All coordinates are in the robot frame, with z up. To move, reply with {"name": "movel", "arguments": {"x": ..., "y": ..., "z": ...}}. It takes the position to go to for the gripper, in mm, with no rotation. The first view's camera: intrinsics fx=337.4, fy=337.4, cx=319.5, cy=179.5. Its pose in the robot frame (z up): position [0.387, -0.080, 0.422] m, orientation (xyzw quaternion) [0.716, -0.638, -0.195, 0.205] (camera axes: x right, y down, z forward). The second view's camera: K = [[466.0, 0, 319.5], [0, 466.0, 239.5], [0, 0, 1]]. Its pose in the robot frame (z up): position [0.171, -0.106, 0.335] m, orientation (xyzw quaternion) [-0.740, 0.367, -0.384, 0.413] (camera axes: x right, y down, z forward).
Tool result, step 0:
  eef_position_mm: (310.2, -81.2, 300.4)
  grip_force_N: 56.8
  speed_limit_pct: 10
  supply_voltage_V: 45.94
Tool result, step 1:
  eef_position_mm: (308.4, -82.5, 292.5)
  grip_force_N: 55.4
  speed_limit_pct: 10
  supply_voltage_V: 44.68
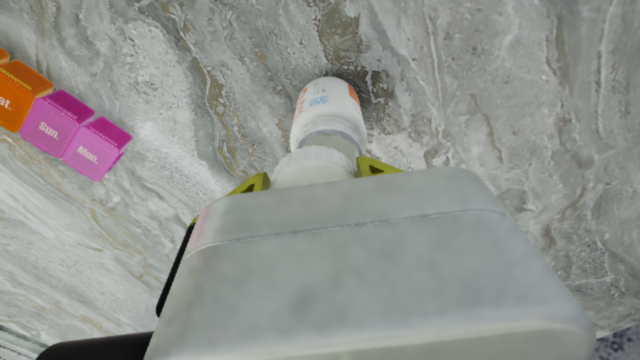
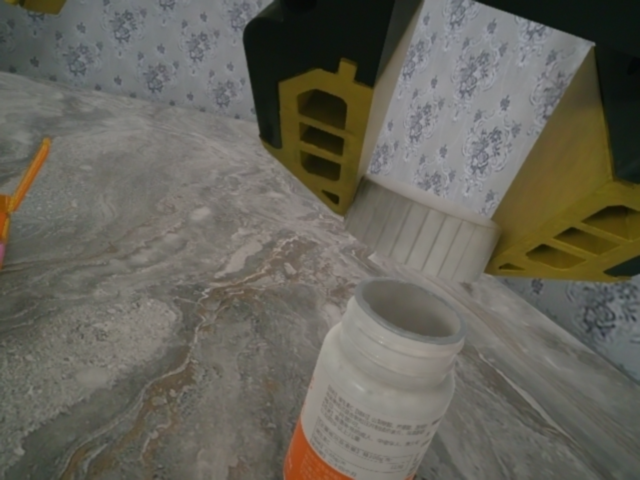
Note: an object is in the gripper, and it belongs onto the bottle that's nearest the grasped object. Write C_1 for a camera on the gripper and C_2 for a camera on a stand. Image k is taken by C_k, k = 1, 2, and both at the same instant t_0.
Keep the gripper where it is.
{"name": "movel", "arguments": {"x": 308.4, "y": -82.5, "z": 292.5}}
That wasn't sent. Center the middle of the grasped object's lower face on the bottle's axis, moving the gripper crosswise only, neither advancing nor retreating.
{"name": "movel", "arguments": {"x": 312.5, "y": -88.3, "z": 292.5}}
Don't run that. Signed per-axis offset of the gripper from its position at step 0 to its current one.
(-1.8, -1.3, -7.9)
